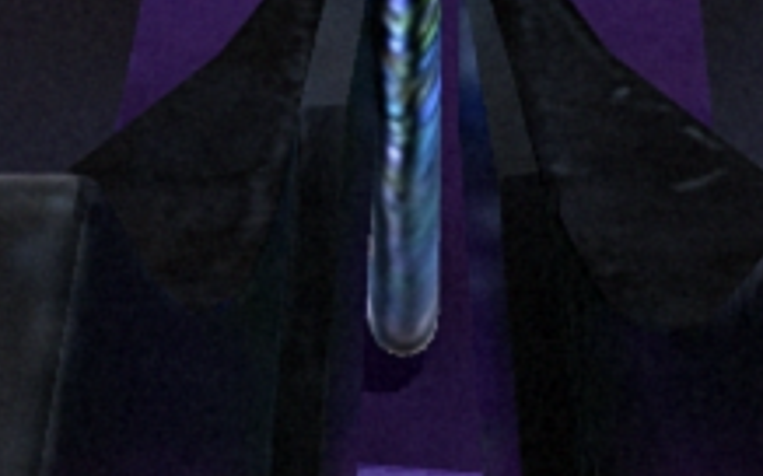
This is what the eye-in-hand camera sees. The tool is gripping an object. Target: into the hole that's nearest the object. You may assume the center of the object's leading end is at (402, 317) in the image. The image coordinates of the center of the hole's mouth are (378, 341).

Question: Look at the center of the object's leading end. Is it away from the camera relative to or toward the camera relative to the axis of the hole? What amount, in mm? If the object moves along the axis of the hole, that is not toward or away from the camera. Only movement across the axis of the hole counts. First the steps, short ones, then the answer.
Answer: Leading end at (402, 317), hole at (378, 341)
Gap along the axis ≈ 2.7 mm
Pushed straight in, it lands at (402, 329)
Its miss has a component of 13.1 px away from the camera
Scale that way ≈ 8.29 px/mm
Offset = 13.1 / 8.29 = 1.6 mm
=> 1.6 mm away

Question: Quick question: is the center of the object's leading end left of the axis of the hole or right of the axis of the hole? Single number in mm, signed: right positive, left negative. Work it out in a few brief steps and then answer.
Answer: Leading end at (402, 317), hole at (378, 341)
Gap along the axis ≈ 2.7 mm
Pushed straight in, it lands at (402, 329)
Its miss has a component of 23.8 px right
Scale that way ≈ 8.89 px/mm
Offset = 23.8 / 8.89 = 2.7 mm
=> 2.7

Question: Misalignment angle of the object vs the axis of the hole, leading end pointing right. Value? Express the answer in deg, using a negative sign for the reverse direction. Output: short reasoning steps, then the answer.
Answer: Leading end at (402, 317)
50 mm back along its center line: (415, 48)
If it were straight, that would be at (407, 45)
The difference has a component of 7.7 px right
At about 11.1 px/mm, that's 7.7 / 11.1 = 0.7 mm
Its back end leans asin(0.7 / 50) = 1° that way, so its leading end points left
=> -1
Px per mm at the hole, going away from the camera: 8.3
